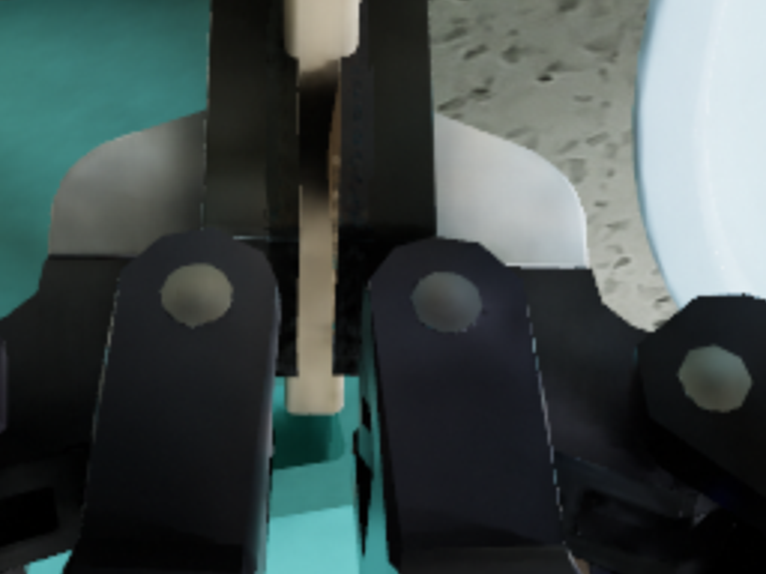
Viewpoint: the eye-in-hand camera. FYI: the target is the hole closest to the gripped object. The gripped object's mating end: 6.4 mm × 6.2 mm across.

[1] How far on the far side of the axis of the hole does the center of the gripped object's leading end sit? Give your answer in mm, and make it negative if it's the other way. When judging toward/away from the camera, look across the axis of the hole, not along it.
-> -2

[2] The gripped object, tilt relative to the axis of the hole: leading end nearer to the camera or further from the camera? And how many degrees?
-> further, 7.1°

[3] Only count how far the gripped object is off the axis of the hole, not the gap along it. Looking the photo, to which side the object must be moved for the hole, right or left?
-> Left

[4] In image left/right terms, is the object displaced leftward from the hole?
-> No

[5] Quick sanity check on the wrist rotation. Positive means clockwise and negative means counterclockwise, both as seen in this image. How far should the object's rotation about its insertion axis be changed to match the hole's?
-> -9.5°

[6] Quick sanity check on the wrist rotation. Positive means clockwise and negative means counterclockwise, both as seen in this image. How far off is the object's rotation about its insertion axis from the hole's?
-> 9.5°
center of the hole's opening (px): (292, 425)
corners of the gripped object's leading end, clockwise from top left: (284, 363), (341, 362), (343, 415), (284, 416)
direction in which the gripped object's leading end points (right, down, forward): [-0.02, 0.63, 0.78]
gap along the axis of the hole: 9 mm
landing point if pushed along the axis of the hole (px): (312, 437)
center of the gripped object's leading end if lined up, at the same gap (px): (293, 376)
